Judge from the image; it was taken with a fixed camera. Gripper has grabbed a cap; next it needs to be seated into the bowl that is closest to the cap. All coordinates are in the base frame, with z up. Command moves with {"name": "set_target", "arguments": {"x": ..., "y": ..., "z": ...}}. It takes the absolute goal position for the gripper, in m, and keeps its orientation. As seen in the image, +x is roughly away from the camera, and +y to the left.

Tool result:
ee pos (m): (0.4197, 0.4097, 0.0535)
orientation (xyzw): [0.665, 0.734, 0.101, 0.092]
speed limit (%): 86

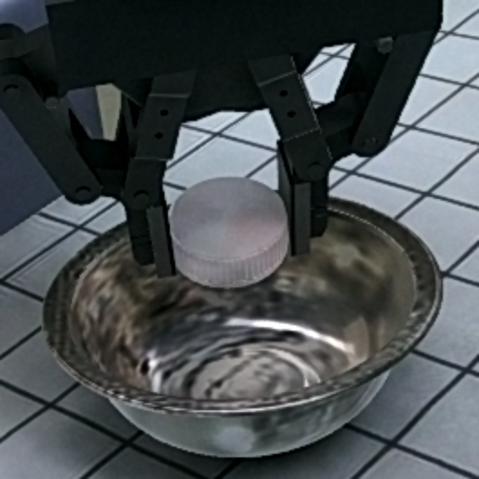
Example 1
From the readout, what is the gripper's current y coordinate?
0.4097
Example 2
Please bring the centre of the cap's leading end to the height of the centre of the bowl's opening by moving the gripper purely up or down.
{"name": "set_target", "arguments": {"x": 0.4197, "y": 0.4097, "z": 0.0480}}
